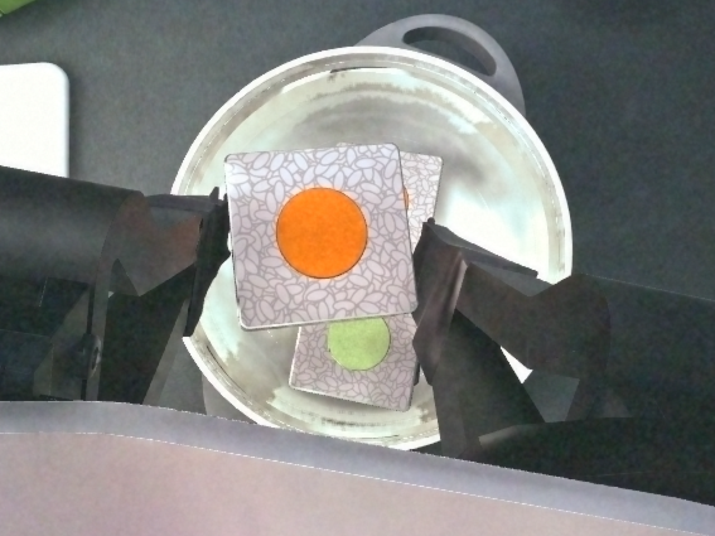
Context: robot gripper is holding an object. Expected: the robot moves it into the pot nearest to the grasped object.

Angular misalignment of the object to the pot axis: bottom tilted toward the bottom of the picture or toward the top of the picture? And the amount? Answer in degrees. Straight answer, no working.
down, 2 degrees

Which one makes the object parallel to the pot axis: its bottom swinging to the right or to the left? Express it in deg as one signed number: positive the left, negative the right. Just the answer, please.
-13

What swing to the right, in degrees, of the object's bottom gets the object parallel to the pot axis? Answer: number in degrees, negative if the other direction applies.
13

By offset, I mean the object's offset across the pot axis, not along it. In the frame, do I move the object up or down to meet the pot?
up

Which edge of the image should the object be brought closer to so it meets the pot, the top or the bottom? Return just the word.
top

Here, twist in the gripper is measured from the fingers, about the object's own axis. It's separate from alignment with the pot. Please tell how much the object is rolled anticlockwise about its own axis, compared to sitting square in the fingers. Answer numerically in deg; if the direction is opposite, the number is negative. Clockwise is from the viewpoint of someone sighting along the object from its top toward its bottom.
16

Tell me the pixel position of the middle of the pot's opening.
(361, 244)

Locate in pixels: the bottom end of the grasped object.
(310, 248)

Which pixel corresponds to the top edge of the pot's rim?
(361, 52)

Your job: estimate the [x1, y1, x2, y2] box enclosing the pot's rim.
[169, 52, 564, 445]

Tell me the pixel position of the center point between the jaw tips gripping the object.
(316, 240)

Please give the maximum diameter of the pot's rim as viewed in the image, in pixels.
397 px

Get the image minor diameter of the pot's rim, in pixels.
391 px

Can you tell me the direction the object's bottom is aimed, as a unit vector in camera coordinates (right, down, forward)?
[-0.14, 0.13, 0.98]

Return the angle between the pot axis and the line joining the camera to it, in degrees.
6 degrees

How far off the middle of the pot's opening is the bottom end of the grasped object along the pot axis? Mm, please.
Can't tell exactly when looking along the axis: probably 27 to 47 mm. A look from the side would help.

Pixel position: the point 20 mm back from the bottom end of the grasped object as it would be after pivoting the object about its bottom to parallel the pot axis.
(299, 238)
